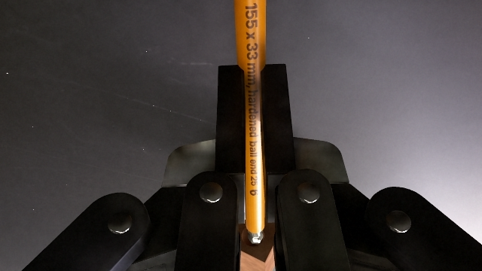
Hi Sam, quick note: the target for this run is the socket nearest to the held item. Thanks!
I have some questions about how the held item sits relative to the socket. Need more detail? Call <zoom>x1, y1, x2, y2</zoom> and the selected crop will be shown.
<zoom>210, 171, 310, 271</zoom>
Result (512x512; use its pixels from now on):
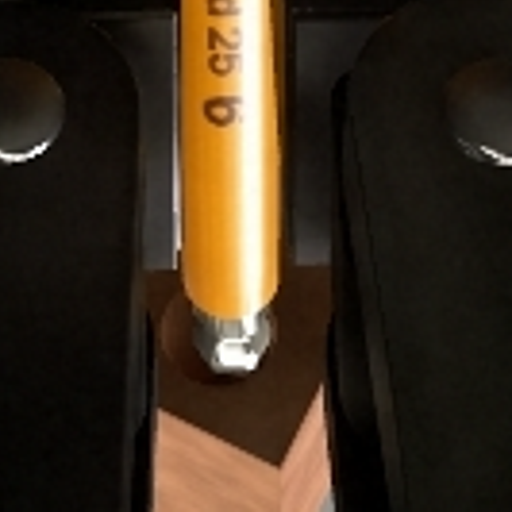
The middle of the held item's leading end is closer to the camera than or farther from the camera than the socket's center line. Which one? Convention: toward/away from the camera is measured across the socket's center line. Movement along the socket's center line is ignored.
closer
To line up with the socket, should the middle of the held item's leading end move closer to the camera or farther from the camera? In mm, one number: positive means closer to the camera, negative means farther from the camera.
-7.8
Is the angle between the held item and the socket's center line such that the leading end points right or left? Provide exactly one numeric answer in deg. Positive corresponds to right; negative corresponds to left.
-1
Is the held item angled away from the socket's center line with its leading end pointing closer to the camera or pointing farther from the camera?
closer
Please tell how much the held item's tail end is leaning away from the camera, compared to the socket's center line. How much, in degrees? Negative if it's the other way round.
7
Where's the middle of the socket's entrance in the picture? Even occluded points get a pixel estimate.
(218,330)
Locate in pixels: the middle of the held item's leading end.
(232,346)
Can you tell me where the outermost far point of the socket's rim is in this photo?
(215,275)
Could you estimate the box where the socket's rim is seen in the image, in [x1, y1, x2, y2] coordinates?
[160, 276, 276, 386]
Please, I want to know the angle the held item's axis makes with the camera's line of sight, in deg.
27 degrees
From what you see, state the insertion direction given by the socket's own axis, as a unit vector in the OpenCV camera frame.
[0.04, 0.52, 0.85]
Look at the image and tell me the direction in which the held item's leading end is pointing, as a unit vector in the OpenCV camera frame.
[0.03, 0.63, 0.78]
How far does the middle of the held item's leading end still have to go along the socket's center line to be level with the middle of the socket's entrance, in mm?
17.2 mm
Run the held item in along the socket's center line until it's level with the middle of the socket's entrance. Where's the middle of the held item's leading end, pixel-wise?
(235,413)
